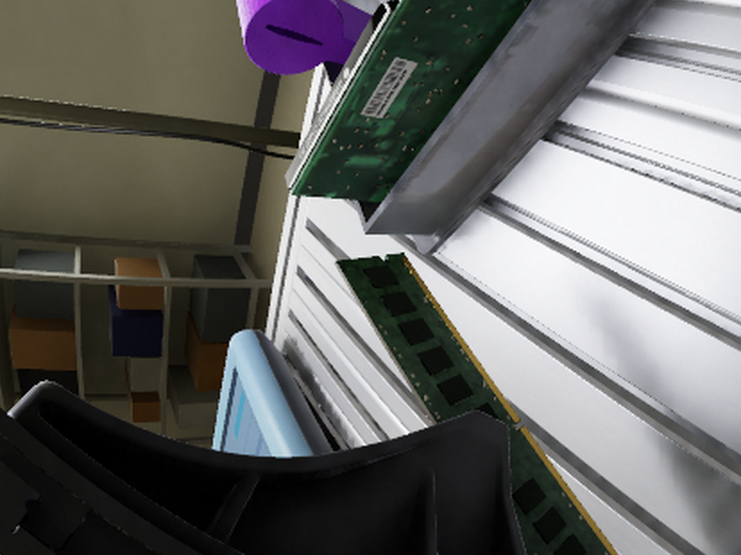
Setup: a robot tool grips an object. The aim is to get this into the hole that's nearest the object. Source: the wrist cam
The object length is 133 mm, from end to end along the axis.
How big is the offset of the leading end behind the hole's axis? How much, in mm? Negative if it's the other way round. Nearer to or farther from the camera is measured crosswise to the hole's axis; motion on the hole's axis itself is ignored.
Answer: +0.3
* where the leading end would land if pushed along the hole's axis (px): (296, 35)
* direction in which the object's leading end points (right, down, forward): [-0.50, -0.68, 0.54]
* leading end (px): (370, 257)
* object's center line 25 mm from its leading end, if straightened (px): (394, 323)
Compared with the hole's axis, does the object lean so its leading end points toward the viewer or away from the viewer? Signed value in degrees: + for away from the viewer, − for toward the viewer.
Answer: -2
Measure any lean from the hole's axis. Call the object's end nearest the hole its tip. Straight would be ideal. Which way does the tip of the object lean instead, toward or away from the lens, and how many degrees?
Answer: Toward the lens, 2°
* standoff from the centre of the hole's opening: 127.3 mm
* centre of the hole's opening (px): (294, 35)
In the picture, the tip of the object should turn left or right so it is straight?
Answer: right
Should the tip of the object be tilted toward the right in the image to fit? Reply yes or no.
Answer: yes
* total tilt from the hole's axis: 12 degrees
